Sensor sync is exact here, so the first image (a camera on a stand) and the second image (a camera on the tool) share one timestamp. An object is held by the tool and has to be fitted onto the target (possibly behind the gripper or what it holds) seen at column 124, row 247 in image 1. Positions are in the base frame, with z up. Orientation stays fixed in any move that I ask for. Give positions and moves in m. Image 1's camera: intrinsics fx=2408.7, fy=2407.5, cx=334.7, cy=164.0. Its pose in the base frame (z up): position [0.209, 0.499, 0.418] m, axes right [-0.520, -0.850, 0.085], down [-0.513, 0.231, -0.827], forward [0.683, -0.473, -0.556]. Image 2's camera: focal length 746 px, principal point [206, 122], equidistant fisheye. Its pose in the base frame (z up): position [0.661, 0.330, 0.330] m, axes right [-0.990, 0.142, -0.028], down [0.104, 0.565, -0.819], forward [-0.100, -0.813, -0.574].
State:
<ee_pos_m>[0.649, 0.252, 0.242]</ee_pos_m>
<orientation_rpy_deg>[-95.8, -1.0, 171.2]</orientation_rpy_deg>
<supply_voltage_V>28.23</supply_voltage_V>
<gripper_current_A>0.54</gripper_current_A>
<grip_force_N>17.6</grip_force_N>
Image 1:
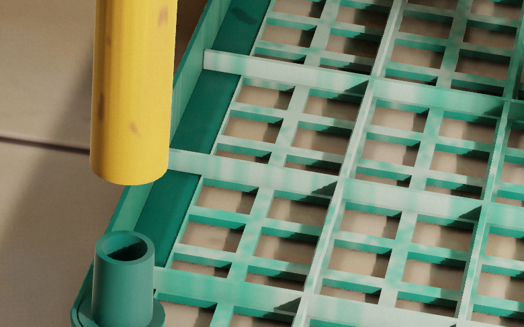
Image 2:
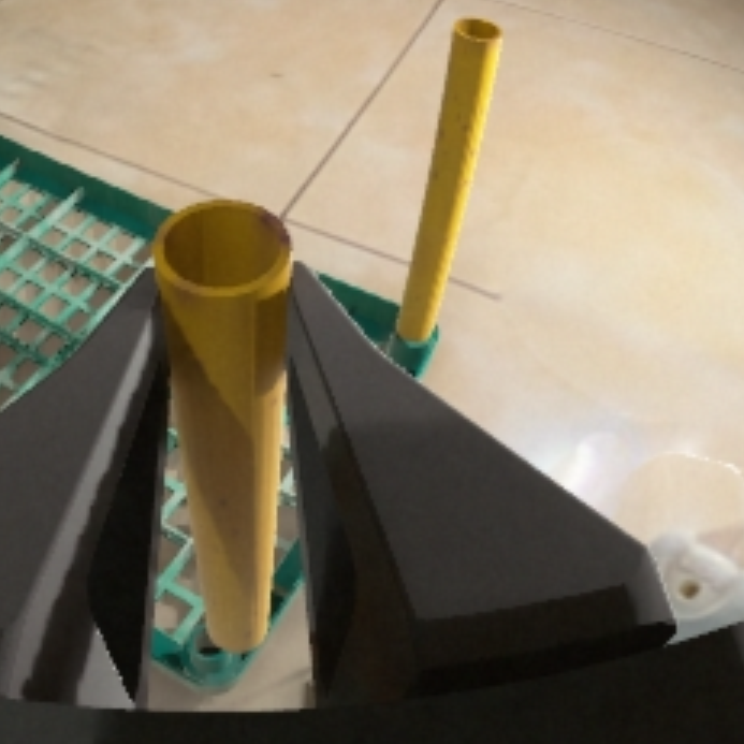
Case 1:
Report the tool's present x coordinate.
0.649 m
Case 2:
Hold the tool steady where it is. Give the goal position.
[0.649, 0.252, 0.242]
